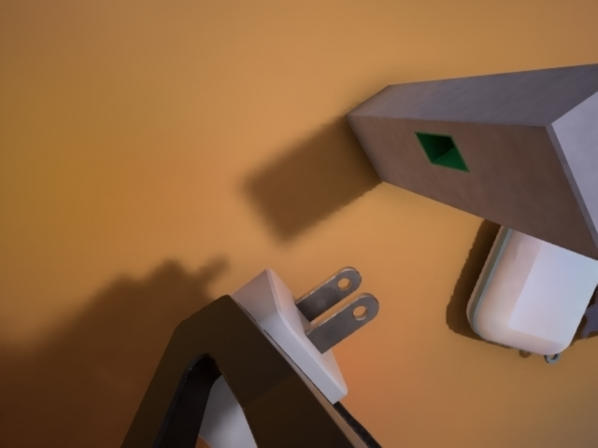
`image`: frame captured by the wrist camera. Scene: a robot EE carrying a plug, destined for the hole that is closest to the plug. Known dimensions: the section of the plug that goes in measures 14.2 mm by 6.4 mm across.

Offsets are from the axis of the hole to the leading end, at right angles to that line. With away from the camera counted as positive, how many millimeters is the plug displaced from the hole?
-6.6 mm

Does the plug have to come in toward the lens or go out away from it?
out

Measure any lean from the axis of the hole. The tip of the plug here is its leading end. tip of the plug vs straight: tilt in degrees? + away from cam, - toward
-7°

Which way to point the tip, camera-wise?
Away from the camera.

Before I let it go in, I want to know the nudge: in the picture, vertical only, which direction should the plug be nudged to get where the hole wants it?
Up

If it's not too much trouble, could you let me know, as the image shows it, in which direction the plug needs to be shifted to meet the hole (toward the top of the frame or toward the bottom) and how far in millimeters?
Toward the top of the frame, 15.5 mm

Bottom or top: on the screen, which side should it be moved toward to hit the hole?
top
